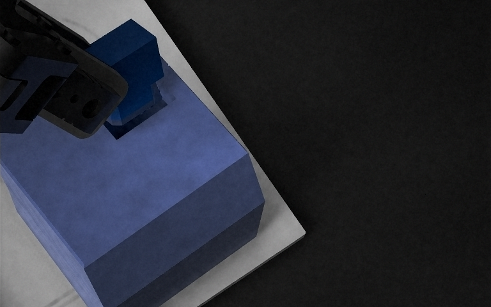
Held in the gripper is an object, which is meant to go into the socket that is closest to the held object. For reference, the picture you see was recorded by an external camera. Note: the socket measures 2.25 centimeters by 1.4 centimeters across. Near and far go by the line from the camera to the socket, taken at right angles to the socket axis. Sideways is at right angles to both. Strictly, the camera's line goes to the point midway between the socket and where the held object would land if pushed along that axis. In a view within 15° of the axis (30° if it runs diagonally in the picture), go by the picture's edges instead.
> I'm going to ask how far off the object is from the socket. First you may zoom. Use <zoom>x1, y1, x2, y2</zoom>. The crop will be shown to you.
<zoom>70, 10, 250, 190</zoom>
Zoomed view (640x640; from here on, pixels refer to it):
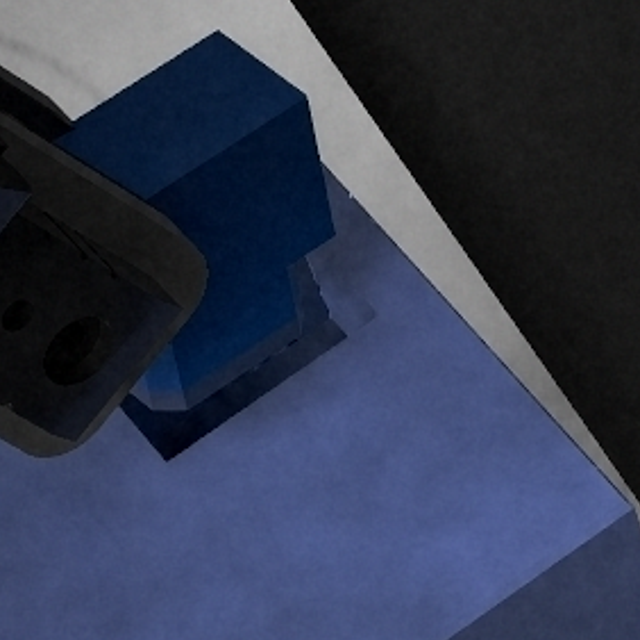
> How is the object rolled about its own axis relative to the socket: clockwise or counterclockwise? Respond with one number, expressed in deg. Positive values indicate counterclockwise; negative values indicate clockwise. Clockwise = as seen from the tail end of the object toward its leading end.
7
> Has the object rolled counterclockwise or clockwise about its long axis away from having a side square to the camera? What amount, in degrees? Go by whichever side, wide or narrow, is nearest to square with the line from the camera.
counterclockwise, 29 deg
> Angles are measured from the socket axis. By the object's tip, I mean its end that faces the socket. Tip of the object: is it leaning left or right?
Left.
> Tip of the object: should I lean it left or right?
Right.
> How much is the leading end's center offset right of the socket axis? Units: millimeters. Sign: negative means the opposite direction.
-1.5
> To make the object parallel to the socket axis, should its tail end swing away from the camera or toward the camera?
toward
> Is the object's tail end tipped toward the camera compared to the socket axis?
no
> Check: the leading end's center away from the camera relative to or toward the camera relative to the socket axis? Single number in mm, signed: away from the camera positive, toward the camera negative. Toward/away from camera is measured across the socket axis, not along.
-4.3
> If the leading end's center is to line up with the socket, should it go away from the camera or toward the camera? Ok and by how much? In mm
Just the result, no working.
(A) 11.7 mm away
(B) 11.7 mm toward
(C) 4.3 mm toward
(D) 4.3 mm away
D
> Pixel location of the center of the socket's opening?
(229, 338)
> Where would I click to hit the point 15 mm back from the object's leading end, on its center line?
(186, 221)
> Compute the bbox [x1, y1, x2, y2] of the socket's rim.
[81, 217, 379, 462]
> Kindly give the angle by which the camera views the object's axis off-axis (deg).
48 deg
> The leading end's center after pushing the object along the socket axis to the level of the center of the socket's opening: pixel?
(228, 382)
